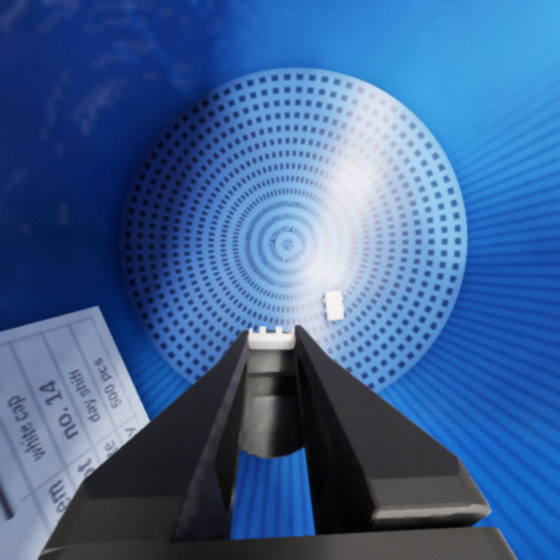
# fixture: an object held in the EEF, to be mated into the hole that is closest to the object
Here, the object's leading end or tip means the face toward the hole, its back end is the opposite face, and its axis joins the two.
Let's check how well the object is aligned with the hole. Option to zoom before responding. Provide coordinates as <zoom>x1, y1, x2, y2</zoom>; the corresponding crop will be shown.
<zoom>160, 270, 310, 420</zoom>
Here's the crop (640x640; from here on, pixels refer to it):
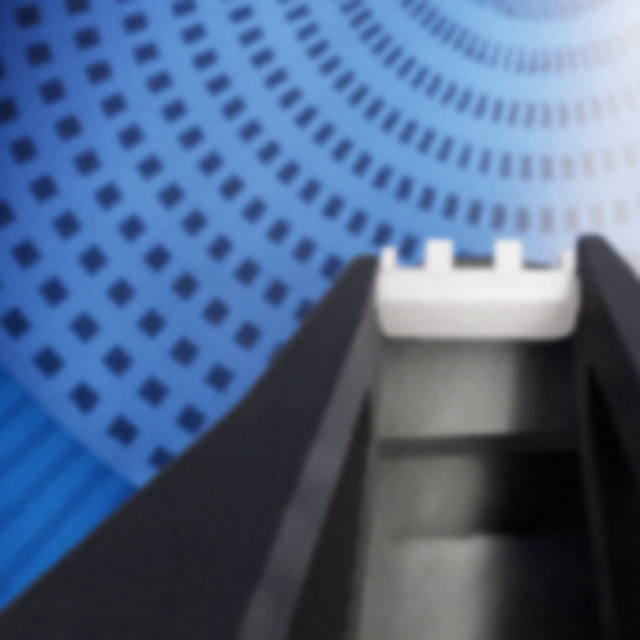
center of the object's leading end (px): [477, 315]
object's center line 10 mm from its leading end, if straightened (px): [478, 283]
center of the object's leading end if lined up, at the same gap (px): [478, 481]
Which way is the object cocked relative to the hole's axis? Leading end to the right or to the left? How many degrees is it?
1° right
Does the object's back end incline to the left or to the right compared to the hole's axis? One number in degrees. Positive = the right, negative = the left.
-1
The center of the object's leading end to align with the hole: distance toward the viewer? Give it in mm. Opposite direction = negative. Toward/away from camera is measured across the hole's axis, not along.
19
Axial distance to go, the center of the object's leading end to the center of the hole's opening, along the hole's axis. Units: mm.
Can't tell exactly when looking along the axis: roughly 0 to 12 mm. A side view would help.
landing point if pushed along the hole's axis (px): [476, 318]
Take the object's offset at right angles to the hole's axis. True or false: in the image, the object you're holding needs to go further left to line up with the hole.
False
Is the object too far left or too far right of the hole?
left
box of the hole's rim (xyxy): [352, 428, 604, 543]
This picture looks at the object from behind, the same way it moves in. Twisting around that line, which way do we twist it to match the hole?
Counterclockwise.
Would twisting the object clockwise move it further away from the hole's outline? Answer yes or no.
Yes
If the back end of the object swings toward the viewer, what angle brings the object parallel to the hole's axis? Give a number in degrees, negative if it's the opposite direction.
-1
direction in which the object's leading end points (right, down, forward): [-0.03, 0.60, 0.80]
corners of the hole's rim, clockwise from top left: [357, 439], [593, 428], [604, 529], [352, 543]
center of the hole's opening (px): [478, 483]
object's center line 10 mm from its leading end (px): [477, 285]
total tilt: 1°
